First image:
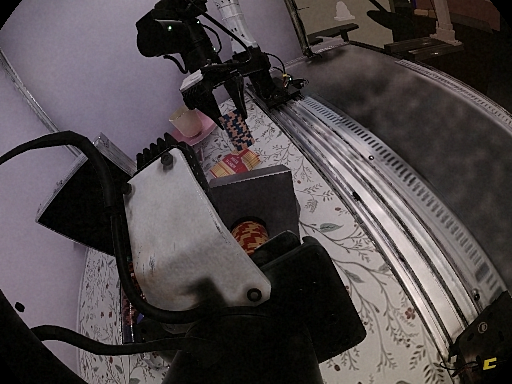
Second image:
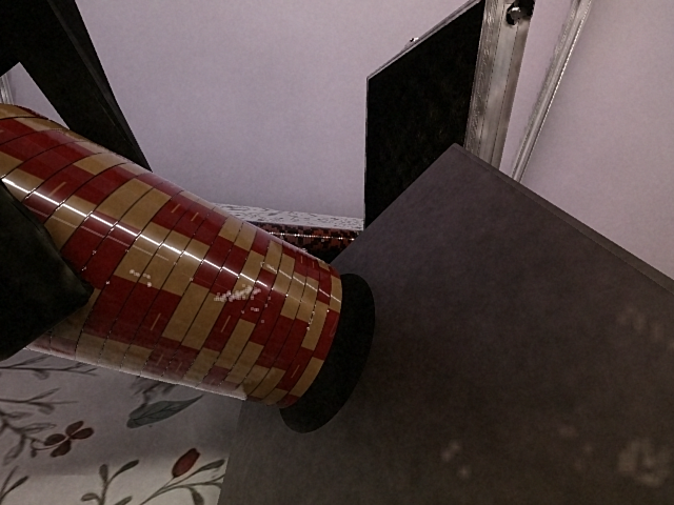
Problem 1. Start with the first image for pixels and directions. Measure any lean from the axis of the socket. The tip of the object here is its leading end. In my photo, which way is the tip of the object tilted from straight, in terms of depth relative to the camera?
Toward the camera

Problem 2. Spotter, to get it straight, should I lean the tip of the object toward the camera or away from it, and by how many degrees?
Away from the camera, 4°

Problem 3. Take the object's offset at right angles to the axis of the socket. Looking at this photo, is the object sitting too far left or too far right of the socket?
It's sitting too far left.
